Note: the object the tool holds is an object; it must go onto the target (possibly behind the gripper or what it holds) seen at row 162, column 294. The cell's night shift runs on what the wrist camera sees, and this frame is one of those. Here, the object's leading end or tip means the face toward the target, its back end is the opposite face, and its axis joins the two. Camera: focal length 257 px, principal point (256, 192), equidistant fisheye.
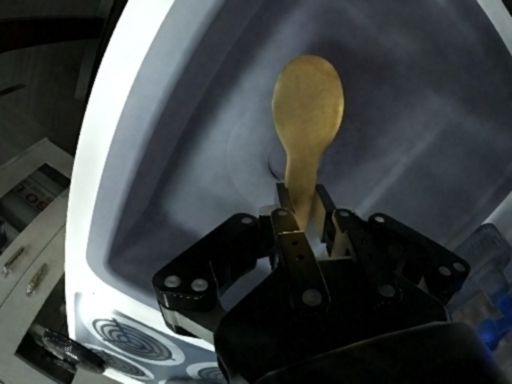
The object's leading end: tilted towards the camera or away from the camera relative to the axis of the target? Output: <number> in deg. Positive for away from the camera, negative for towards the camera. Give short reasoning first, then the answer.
Leading end at (297, 183)
10 mm back along its center line: (299, 190)
If it were straight, that would be at (298, 191)
The difference has a component of 0.4 px towards the camera
At about 1.38 px/mm, that's 0.4 / 1.38 = 0.3 mm
Its back end leans asin(0.3 / 10) = 2° that way, so its leading end points away from the camera
Answer: 2

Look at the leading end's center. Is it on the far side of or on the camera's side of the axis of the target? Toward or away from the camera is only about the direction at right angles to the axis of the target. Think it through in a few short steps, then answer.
Leading end at (297, 183), target at (294, 162)
Gap along the axis ≈ 17.0 mm
Pushed straight on, it lands at (295, 171)
Its miss has a component of 9.0 px away from the camera
Scale that way ≈ 1.28 px/mm
Offset = 9.0 / 1.28 = 7.0 mm
Answer: Far side

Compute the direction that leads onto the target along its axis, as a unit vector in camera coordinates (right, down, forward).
[0.06, -0.52, 0.85]

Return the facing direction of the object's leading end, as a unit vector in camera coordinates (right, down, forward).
[0.05, -0.49, 0.87]

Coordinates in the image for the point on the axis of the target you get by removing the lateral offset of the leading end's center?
(296, 173)
